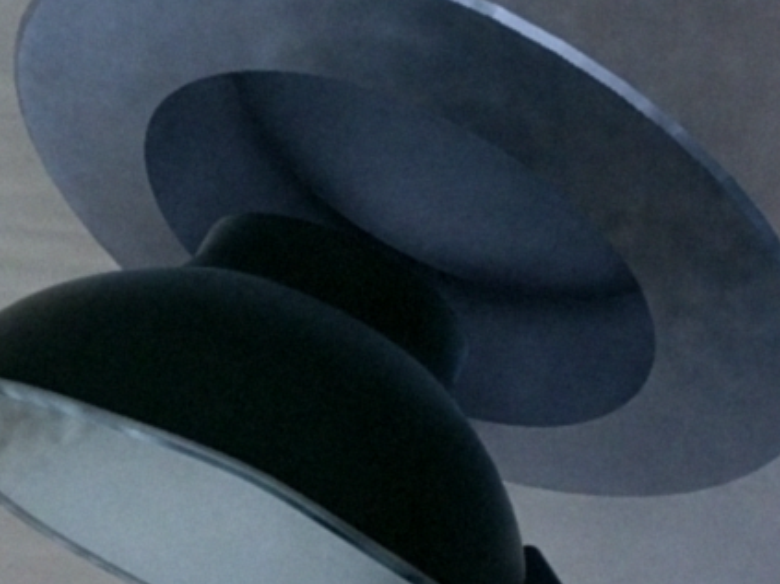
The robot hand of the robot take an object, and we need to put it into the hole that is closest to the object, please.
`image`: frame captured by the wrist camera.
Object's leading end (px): x=335, y=299
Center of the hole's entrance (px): x=388, y=269
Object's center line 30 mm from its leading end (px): x=224, y=522
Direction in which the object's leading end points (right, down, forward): [0.40, -0.83, 0.39]
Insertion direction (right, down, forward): [0.42, -0.79, 0.44]
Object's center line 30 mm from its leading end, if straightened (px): x=218, y=514
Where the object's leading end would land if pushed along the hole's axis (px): x=351, y=270
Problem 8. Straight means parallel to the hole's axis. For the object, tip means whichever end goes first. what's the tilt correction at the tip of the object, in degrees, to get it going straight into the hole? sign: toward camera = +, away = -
-3.1°
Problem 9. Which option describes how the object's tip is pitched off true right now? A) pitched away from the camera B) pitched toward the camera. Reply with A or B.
B
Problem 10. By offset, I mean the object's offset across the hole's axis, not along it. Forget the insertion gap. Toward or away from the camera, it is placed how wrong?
Too far away from the camera
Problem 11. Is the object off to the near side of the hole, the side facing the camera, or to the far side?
far
